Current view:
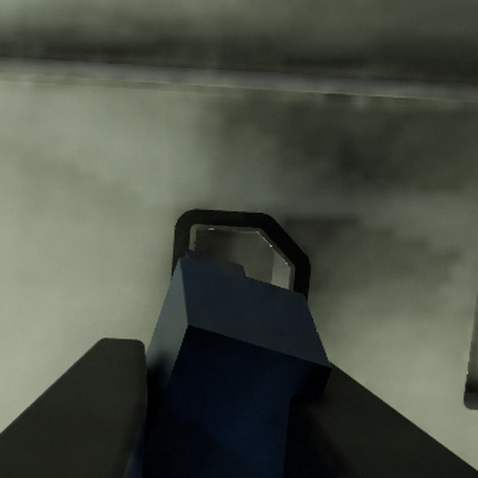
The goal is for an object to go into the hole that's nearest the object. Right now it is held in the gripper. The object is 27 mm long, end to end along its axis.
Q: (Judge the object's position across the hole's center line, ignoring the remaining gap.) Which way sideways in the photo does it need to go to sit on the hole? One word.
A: right
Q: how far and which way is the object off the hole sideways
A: 4.1 mm left
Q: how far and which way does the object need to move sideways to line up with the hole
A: 4.1 mm right
